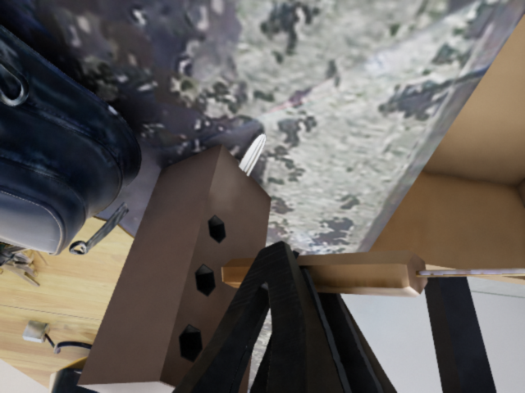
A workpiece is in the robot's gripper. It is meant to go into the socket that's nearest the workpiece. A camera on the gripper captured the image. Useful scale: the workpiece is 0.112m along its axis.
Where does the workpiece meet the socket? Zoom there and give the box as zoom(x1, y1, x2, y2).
zoom(170, 220, 270, 320)
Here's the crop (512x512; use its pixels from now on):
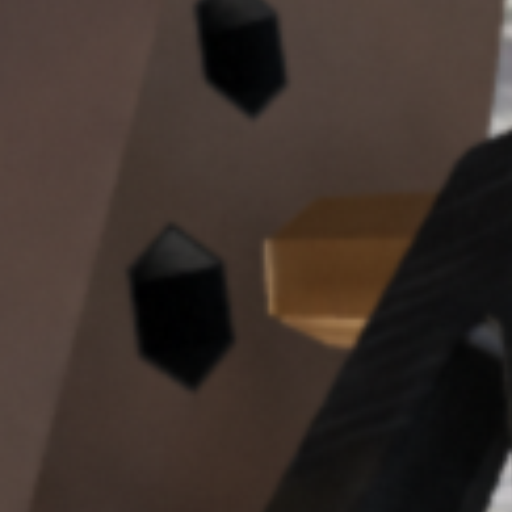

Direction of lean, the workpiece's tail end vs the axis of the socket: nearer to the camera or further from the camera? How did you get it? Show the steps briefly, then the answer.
If it were straight, the workpiece would be seen about 54° from end-on
It's seen about 34° from end-on
Its tail end leans 54 - 34 = 20° nearer to the camera, so its leading end points further from the camera
=> nearer

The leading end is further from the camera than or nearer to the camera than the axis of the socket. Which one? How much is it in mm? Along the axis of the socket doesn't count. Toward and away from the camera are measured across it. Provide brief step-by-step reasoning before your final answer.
Leading end at (312, 271), socket at (182, 307)
Gap along the axis ≈ 9.2 mm
Pushed straight in, it lands at (220, 291)
Its miss has a component of 40.1 px further from the camera
Scale that way ≈ 8.26 px/mm
Offset = 40.1 / 8.26 = 4.9 mm
=> 4.9 mm further

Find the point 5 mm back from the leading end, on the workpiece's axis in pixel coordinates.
(349, 271)

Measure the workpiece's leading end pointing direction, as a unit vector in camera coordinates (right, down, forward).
[-0.62, 0.16, 0.77]

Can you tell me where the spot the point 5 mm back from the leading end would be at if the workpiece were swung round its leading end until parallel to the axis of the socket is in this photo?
(364, 259)
